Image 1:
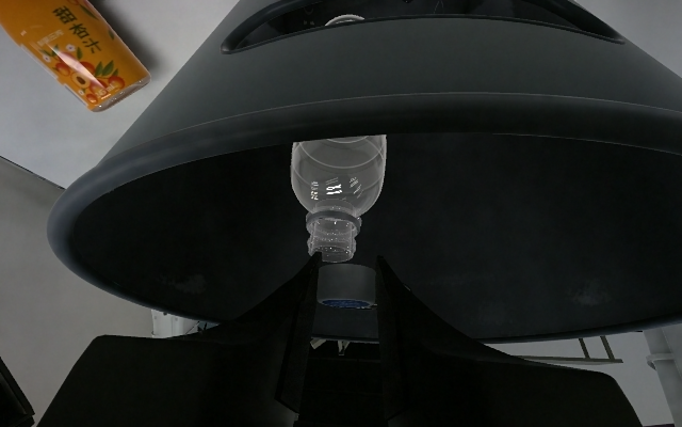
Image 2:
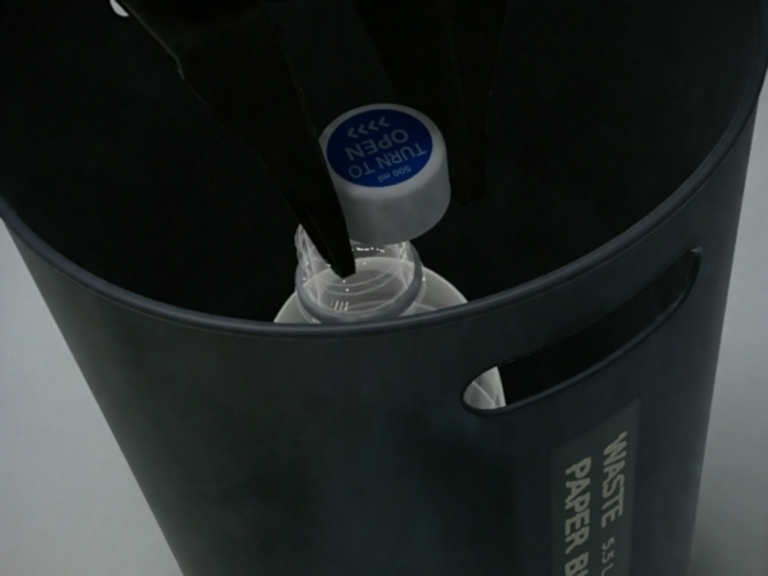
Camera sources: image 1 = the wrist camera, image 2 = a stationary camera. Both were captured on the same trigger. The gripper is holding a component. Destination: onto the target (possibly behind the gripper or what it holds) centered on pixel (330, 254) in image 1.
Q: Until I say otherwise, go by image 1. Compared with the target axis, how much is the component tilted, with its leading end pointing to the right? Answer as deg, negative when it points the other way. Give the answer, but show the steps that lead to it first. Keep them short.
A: Leading end at (346,271)
10 mm back along its center line: (346,290)
If it were straight, that would be at (346,290)
The difference has a component of 0.1 px to the right
At about 1.91 px/mm, that's 0.1 / 1.91 = 0.1 mm
Its rear end leans asin(0.1 / 10) = 1° that way, so its leading end points to the left
=> -1
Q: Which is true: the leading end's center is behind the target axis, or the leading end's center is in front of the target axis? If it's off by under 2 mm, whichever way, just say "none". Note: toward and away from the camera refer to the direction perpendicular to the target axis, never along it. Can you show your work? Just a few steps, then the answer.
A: Image 1: leading end at (346,271), target at (330,254)
Image 2: leading end at (384,195), target at (349,228)
Let g be the gap along the axis, d the offset away from image 1's camera, and s the offset to the right in image 1
s ≈ 9.3 mm
In image 1 it looks 8.5 mm out along the axis: 0.93 g + 0.38 d - 0.01 s = 8.5
In image 2 it looks 6.2 mm out along the axis: 0.7 g - 0.67 d + 0.24 s = 6.2
Solving: g = 8.2 mm, d = 2.6 mm
=> Behind
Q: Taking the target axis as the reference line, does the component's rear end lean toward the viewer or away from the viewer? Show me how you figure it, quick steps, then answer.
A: Leading end at (346,271)
10 mm back along its center line: (346,290)
If it were straight, that would be at (346,290)
The difference has a component of 0.3 px away from the viewer
At about 0.51 px/mm, that's 0.3 / 0.51 = 0.6 mm
Its rear end leans asin(0.6 / 10) = 3° that way, so its leading end points toward the viewer
=> Away
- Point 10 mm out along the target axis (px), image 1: (329,272)
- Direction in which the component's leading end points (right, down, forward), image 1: [0.05, -0.89, 0.46]
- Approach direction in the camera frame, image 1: [0.05, -0.85, 0.52]
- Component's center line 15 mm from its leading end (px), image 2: (379,151)
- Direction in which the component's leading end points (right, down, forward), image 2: [0.08, 0.62, 0.78]
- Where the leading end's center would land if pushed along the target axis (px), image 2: (388,219)
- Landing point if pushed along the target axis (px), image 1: (347,257)
